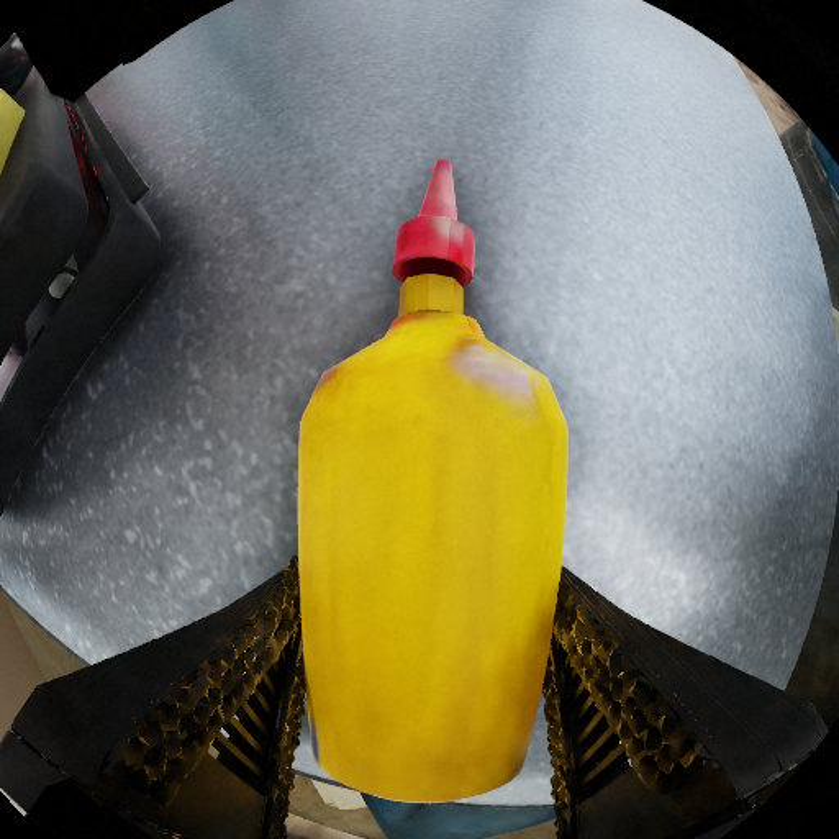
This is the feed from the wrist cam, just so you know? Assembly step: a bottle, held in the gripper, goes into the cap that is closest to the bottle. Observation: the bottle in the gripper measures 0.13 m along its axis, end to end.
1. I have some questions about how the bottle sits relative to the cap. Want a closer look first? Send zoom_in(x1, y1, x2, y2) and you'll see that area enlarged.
zoom_in(330, 180, 600, 450)
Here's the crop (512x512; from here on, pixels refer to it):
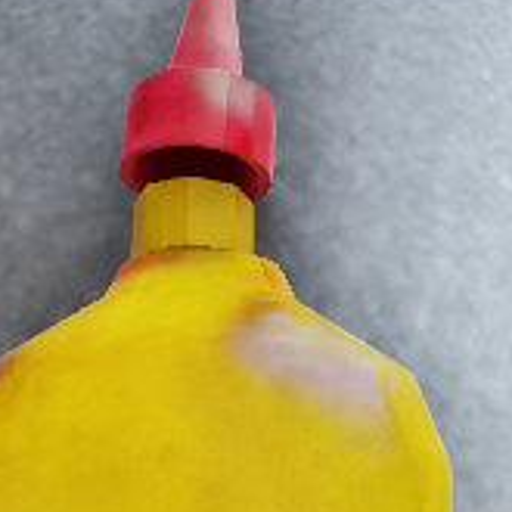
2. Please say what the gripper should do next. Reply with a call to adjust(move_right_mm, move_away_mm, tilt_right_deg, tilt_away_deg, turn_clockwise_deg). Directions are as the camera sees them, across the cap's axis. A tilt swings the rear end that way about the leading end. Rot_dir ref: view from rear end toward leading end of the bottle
adjust(-0.2, -2.1, -4, 1, 0)
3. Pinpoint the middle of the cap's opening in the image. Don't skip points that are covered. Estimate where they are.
x=195, y=177
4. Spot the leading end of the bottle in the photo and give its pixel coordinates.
x=193, y=203
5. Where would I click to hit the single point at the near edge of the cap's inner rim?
x=198, y=145
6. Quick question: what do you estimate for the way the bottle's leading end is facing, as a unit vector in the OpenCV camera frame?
[0.04, -0.99, 0.12]
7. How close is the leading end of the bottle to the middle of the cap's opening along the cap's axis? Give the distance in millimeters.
2.8 mm
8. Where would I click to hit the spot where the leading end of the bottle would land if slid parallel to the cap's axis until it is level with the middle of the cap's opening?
x=195, y=184
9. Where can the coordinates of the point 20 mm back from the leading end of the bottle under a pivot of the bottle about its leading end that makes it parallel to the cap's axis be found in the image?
x=176, y=351
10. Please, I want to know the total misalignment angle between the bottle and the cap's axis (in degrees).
4.4
